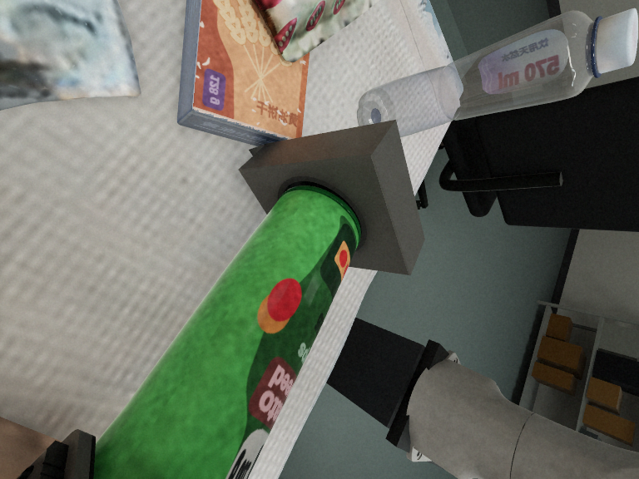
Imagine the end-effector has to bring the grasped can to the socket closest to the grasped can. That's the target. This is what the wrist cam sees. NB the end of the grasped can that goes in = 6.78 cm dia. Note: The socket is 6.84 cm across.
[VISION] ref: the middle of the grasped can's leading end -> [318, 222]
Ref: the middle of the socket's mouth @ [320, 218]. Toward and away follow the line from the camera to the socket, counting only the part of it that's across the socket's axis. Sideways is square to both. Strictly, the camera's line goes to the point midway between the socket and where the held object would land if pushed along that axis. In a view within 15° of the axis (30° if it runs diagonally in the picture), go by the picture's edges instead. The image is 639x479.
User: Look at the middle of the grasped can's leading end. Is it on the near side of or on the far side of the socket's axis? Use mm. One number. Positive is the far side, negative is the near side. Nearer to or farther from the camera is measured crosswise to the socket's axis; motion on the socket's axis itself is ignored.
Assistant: -1.4
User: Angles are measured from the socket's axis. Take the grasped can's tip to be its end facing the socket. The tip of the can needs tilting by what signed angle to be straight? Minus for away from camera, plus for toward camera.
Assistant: +4°
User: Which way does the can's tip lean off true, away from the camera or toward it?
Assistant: Away
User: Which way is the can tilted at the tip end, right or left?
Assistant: Left
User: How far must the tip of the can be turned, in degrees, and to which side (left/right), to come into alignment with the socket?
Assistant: 3 degrees, right
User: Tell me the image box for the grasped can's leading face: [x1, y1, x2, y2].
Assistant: [279, 184, 361, 253]
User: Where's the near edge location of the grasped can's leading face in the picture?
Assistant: [337, 195]
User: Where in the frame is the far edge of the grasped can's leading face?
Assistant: [304, 243]
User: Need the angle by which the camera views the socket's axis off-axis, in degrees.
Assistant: 54°
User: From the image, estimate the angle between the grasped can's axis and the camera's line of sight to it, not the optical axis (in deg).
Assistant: 51°
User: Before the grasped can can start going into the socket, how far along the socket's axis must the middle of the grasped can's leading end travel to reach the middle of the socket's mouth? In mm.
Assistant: 4.3 mm
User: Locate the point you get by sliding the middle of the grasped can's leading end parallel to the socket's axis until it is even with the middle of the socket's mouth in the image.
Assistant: [321, 218]
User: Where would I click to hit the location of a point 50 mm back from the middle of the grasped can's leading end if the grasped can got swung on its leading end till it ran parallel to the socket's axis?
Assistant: [282, 273]
